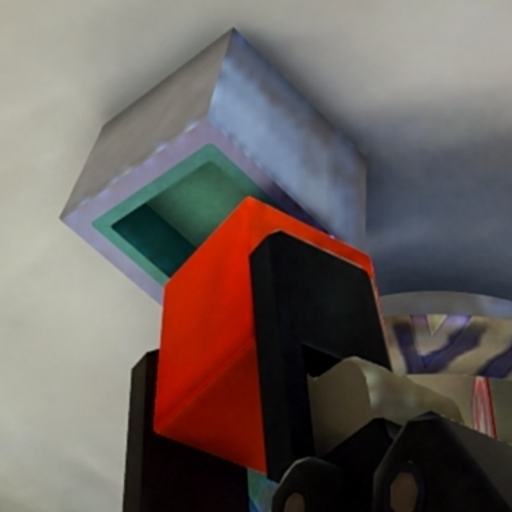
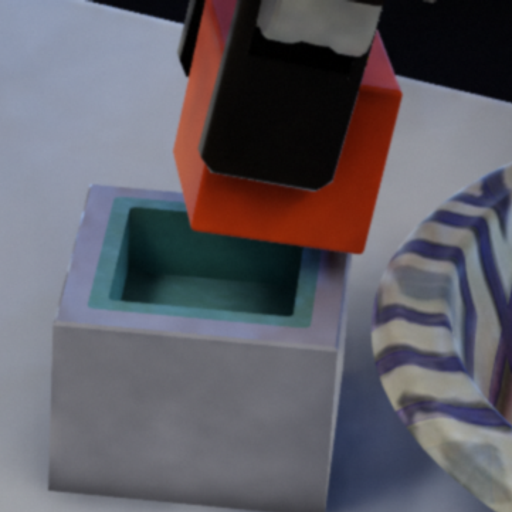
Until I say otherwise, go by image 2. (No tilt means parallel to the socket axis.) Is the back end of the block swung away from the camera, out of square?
Yes
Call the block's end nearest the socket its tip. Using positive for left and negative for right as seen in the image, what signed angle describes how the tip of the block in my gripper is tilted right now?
9°
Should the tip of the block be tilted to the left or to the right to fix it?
The tip should be tilted to the right.
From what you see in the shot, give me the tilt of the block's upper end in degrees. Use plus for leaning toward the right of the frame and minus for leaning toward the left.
9°
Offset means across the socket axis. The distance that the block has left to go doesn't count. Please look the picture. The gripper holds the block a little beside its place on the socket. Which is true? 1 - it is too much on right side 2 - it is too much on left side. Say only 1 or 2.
1
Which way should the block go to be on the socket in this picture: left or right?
left
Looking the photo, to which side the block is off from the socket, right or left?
Right
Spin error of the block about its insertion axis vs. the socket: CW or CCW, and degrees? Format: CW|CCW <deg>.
CCW 12
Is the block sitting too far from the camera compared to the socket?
Yes
